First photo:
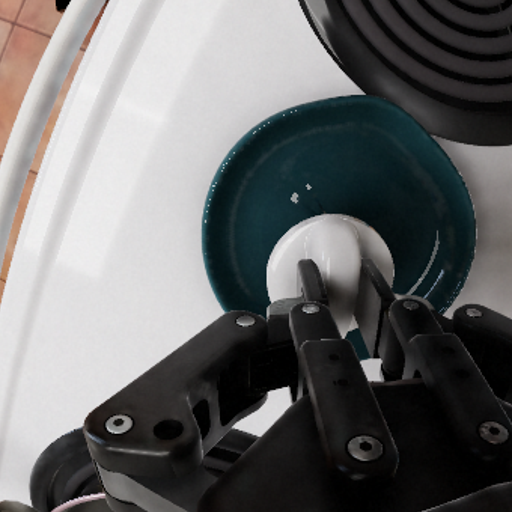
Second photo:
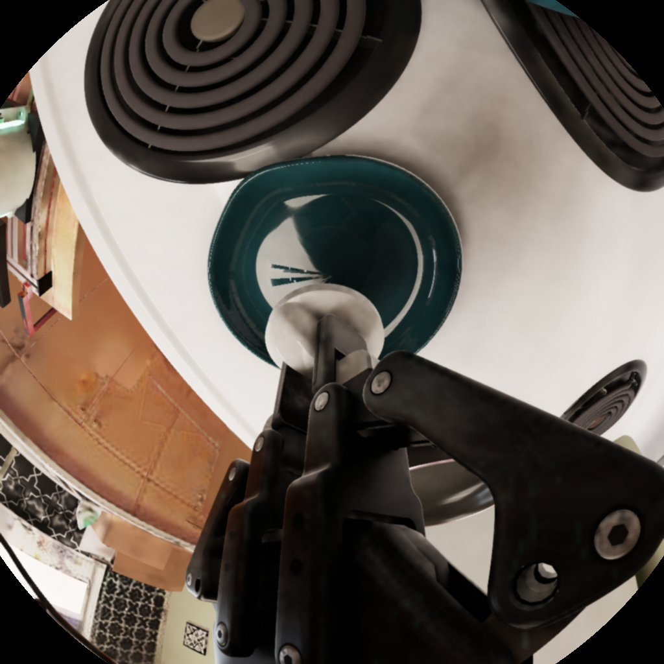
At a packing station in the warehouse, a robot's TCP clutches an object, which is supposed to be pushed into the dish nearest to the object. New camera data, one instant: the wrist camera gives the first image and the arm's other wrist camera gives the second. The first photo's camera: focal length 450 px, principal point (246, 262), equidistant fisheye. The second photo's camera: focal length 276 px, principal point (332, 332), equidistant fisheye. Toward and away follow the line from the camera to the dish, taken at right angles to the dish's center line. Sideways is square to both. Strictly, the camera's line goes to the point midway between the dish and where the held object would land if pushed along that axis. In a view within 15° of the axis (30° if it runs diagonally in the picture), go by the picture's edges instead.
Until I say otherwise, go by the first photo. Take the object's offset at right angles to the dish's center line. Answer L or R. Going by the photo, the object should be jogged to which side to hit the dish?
R

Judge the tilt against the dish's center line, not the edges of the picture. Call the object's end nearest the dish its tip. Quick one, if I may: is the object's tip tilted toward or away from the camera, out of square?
Toward

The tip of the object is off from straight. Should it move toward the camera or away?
away
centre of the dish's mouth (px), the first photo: (347, 244)
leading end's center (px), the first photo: (329, 274)
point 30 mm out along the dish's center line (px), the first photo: (361, 267)
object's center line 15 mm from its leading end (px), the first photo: (336, 291)
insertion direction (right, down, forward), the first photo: [0.02, -0.34, 0.94]
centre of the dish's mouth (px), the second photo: (332, 288)
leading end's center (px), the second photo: (324, 335)
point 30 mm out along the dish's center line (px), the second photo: (330, 323)
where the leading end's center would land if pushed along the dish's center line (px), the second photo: (327, 309)
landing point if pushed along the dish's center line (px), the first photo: (322, 257)
